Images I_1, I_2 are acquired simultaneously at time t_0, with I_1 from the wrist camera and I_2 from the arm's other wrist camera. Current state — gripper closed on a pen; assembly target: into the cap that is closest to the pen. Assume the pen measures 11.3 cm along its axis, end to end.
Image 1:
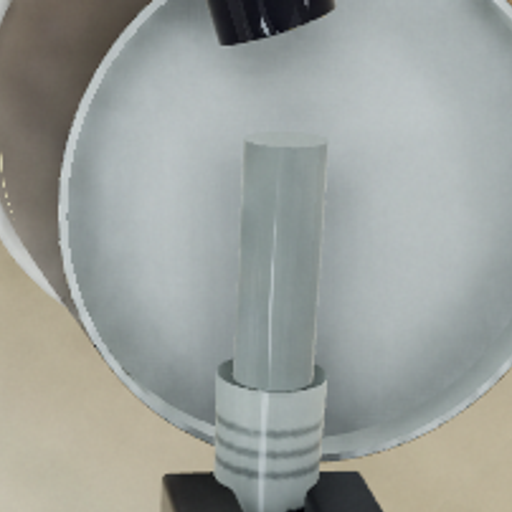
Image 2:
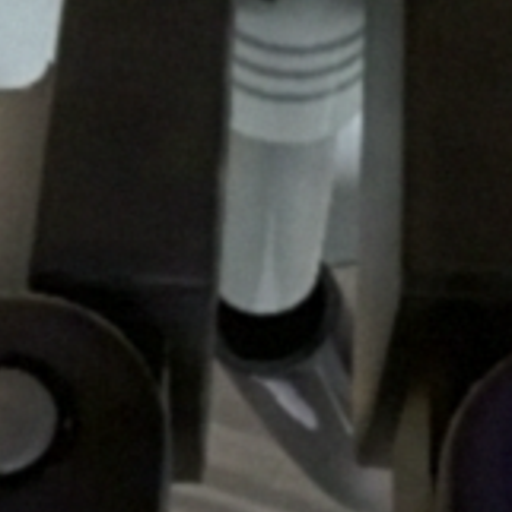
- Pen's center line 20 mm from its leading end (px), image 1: (275, 318)
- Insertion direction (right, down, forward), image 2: [0.25, 0.53, 0.81]
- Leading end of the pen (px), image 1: (286, 139)
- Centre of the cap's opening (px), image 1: (277, 27)

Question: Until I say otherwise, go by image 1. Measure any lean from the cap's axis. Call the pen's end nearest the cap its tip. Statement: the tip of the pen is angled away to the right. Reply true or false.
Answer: true

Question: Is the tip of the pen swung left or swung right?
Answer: It's swung right.
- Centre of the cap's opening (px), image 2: (268, 306)

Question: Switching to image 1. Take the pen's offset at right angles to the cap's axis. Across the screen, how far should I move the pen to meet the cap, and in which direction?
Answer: 2.4 mm to the right

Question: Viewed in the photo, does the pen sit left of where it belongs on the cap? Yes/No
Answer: Yes
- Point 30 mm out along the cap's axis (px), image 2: (158, 134)
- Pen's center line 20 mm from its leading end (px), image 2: (277, 124)

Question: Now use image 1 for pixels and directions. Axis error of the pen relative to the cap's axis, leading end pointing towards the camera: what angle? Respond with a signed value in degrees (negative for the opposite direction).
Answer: 1
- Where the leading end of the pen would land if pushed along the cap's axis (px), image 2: (297, 321)
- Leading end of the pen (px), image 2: (262, 264)

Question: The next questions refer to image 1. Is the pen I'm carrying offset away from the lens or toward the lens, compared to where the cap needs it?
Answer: It's offset toward the lens.
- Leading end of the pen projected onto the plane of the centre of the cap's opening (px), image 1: (256, 36)
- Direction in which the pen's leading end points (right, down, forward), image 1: [0.00, -0.94, -0.34]
